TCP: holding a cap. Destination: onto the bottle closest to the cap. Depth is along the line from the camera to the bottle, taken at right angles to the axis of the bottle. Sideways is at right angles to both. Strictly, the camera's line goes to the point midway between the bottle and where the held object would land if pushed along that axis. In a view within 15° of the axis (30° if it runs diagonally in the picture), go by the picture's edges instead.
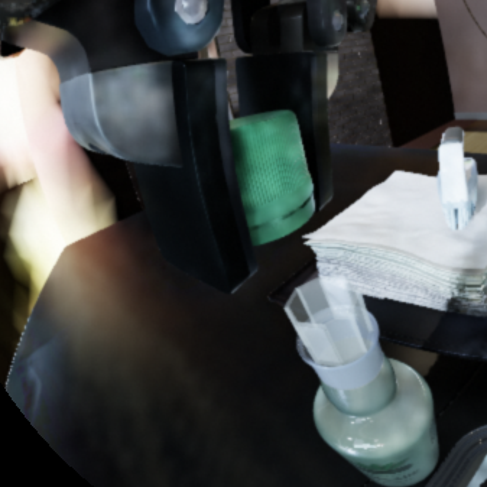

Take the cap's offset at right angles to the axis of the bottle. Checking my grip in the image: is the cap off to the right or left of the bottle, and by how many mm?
Left, 6 mm

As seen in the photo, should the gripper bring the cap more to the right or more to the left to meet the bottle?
It should bring it more to the right.

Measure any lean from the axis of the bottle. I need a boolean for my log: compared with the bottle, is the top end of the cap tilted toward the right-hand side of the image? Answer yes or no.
yes

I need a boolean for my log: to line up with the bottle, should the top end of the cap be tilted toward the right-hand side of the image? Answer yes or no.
no
